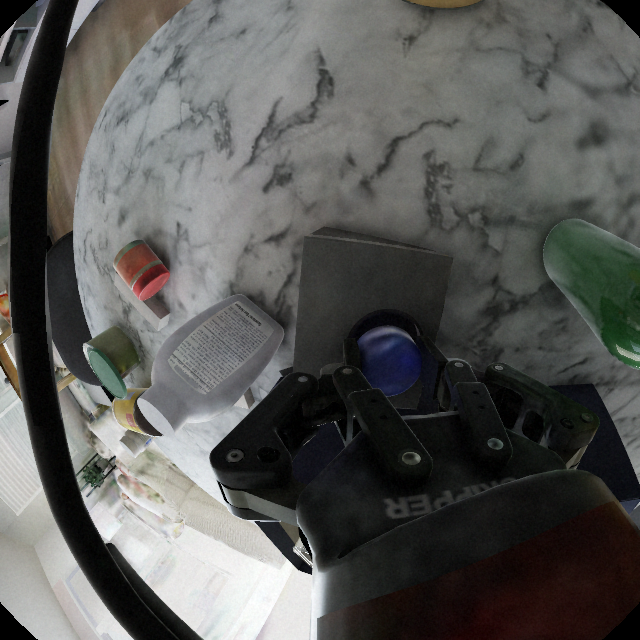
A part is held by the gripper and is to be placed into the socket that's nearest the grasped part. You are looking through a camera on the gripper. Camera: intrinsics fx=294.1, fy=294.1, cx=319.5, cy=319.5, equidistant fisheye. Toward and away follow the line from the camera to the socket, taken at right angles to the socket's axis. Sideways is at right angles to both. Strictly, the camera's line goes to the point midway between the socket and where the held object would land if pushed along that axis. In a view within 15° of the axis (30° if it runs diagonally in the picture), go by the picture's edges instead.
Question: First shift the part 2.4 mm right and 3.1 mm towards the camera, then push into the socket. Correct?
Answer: No. Swing the part's rear end 4° towards the camera, pivoting on its leading end. Then make that move, and push it straight in.
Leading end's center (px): (383, 355)
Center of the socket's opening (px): (385, 347)
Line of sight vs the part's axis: 31°
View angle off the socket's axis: 25°
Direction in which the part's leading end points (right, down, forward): [0.02, -0.37, 0.93]
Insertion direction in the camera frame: [0.06, -0.32, 0.95]
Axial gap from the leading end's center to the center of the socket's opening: 3.0 mm
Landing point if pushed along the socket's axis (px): (383, 353)
